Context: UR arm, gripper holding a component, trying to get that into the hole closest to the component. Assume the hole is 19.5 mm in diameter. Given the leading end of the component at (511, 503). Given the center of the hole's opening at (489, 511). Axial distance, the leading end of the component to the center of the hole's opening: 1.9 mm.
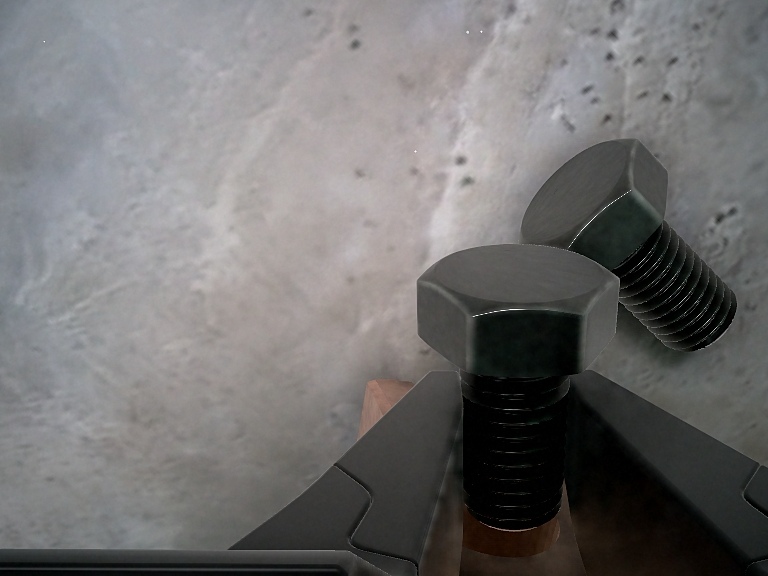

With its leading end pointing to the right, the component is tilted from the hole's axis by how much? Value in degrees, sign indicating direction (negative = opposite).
10

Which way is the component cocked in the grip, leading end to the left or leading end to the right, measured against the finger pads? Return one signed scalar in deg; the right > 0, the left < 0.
0

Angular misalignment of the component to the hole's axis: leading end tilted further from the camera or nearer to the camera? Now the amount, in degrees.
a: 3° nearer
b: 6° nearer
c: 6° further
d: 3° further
c

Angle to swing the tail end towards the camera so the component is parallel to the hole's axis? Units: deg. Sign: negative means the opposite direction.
-6
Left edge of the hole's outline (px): (420, 490)
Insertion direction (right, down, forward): [-0.16, 0.93, 0.32]
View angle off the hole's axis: 58°
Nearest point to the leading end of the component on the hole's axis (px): (491, 498)
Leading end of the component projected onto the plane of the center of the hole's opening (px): (508, 515)
